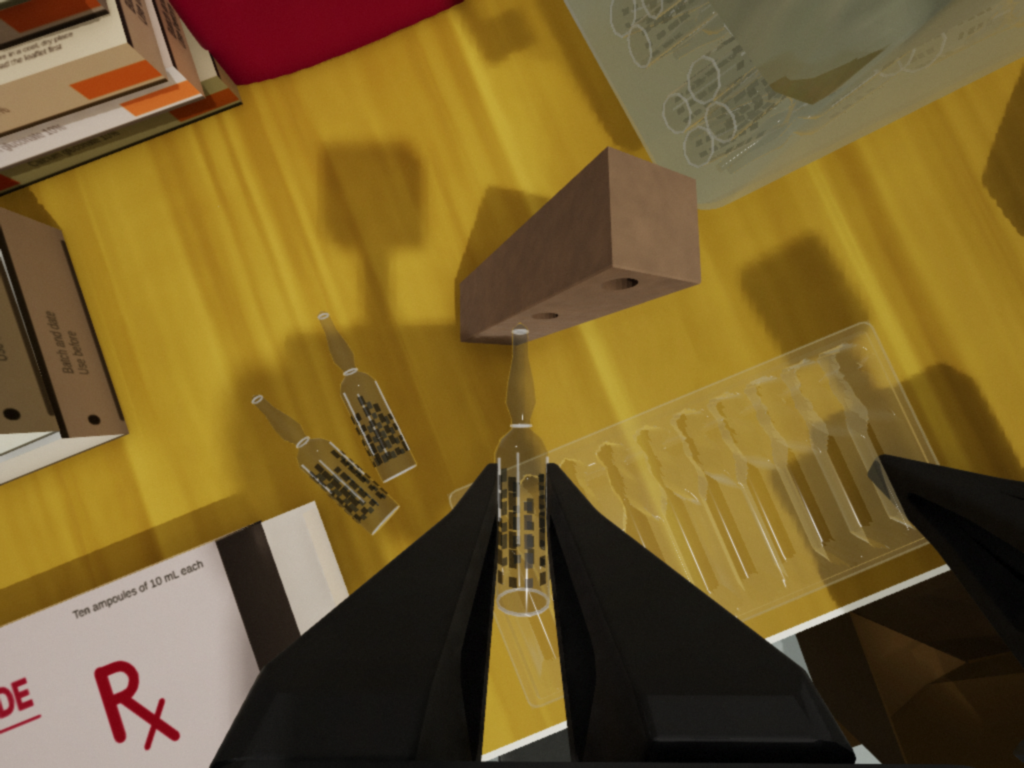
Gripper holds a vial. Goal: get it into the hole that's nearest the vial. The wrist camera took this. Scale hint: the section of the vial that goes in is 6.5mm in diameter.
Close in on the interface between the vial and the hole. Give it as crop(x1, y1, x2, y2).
crop(450, 300, 600, 450)
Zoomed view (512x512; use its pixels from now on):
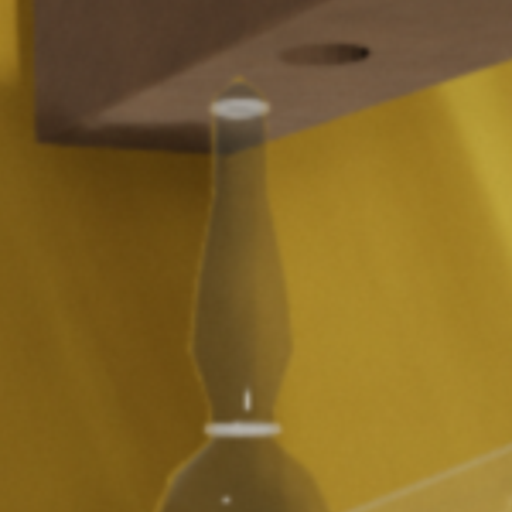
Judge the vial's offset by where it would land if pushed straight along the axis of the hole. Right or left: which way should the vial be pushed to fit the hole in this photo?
It should be pushed to the right.
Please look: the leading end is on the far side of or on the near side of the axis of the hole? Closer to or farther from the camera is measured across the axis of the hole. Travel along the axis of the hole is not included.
near side
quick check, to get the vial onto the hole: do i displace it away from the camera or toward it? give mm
away from the camera, 5.2 mm
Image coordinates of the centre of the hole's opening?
[323, 55]
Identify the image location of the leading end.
[239, 76]
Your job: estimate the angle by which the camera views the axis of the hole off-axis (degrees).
76
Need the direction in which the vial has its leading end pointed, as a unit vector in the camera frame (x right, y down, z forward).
[-0.01, -1.00, 0.07]
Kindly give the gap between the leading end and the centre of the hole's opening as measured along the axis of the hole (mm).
2.9
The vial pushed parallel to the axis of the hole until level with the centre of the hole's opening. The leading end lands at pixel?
[238, 44]
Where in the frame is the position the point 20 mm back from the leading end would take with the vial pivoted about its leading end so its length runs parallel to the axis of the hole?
[244, 295]
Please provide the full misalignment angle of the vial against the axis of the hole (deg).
1
